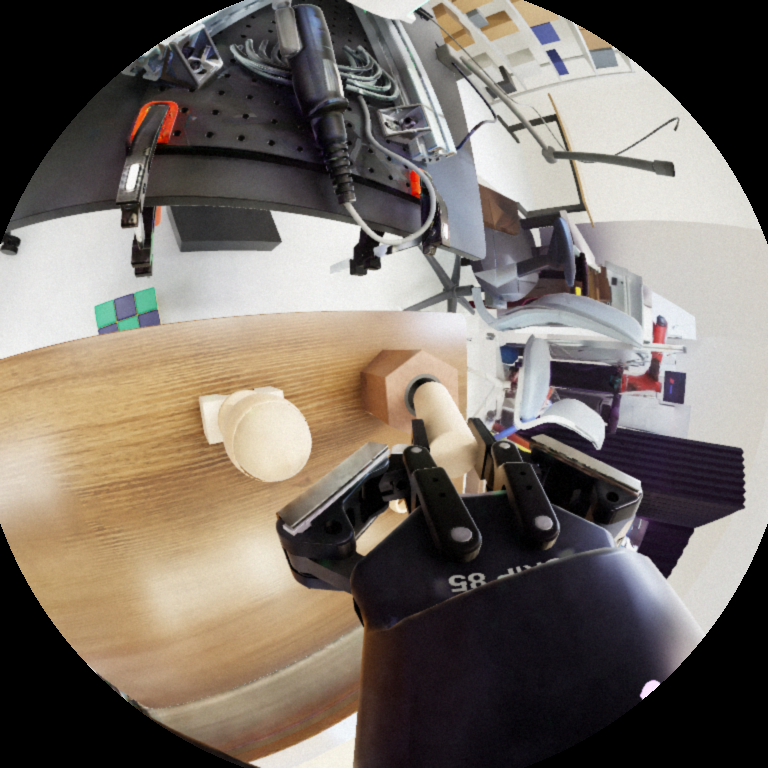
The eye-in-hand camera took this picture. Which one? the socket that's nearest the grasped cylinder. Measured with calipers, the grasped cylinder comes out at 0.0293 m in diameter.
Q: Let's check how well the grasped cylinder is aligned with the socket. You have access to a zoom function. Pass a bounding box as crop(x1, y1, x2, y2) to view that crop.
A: crop(320, 280, 540, 500)
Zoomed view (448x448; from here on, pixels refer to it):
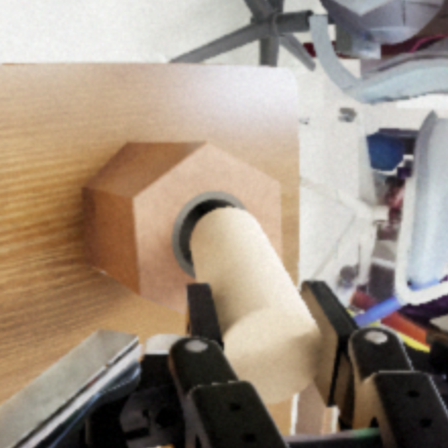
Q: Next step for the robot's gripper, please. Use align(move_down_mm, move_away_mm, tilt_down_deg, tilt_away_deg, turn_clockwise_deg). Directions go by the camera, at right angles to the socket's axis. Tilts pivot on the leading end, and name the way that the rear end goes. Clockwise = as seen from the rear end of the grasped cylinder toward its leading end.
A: align(-0.5, -0.5, -16, 17, 0)
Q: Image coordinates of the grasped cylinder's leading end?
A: [226, 241]
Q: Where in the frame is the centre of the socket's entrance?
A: [213, 236]
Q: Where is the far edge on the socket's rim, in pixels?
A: [244, 246]
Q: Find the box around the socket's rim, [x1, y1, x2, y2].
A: [179, 198, 246, 273]
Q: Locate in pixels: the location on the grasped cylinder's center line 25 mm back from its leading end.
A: [235, 265]
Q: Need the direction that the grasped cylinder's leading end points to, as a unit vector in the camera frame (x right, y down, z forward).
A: [0.03, -0.29, 0.96]
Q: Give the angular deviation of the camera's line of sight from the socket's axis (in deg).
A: 29 degrees
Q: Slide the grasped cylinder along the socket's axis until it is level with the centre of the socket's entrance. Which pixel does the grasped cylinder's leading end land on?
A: [214, 238]
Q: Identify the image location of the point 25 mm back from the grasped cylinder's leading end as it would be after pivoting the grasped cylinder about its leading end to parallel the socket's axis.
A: [259, 252]
